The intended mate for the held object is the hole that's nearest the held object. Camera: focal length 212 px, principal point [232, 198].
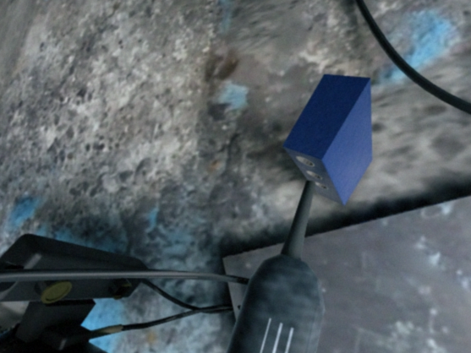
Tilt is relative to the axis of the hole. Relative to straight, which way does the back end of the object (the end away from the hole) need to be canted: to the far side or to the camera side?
Far side
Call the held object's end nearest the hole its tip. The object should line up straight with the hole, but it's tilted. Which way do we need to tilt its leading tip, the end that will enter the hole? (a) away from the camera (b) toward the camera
b
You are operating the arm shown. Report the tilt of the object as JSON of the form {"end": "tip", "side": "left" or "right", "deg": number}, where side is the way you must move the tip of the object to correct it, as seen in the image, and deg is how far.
{"end": "tip", "side": "right", "deg": 13}
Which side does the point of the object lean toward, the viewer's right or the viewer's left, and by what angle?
The viewer's left, 13°
